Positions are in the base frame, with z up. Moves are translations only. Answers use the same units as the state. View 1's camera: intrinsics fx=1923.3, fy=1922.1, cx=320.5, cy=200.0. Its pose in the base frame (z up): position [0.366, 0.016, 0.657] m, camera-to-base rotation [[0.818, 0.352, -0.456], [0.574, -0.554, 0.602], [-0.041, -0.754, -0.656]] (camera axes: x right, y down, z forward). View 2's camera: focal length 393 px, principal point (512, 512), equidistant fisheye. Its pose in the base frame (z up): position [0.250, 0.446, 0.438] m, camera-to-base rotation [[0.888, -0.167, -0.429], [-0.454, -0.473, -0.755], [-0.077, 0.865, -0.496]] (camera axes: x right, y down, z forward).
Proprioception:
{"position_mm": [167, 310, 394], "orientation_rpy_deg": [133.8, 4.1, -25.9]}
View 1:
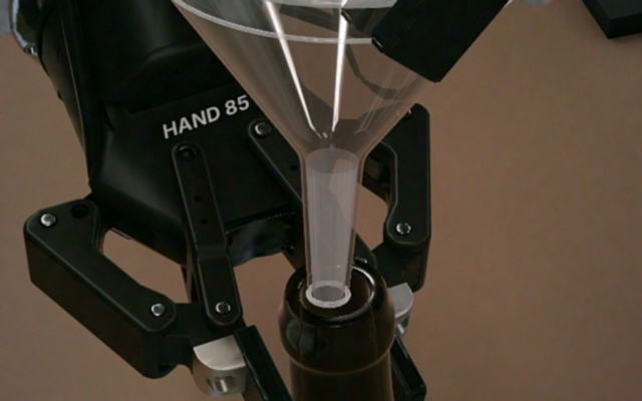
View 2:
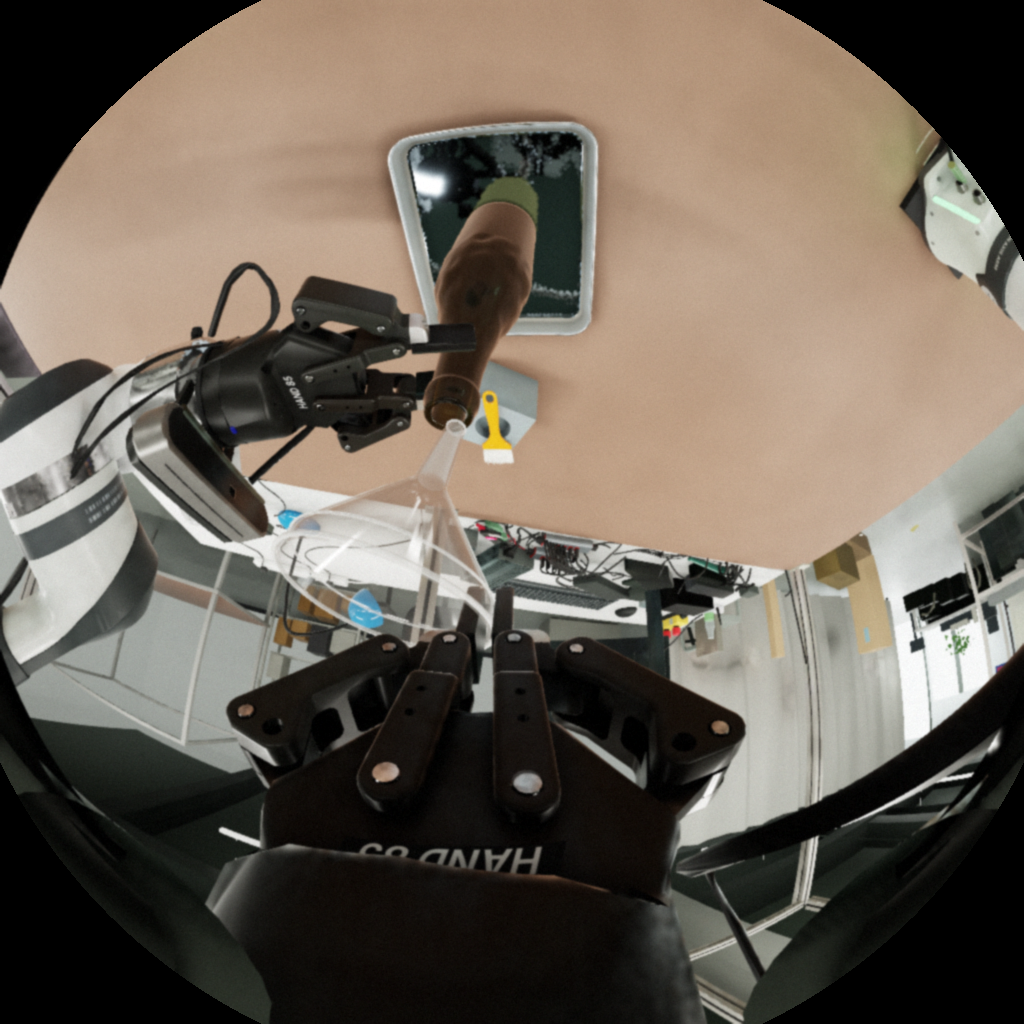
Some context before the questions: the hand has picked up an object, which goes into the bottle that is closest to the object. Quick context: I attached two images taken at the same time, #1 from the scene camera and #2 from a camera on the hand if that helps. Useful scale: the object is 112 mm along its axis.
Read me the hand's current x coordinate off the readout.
167 mm
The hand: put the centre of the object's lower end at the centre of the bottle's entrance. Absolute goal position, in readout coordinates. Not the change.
[165, 316, 390]
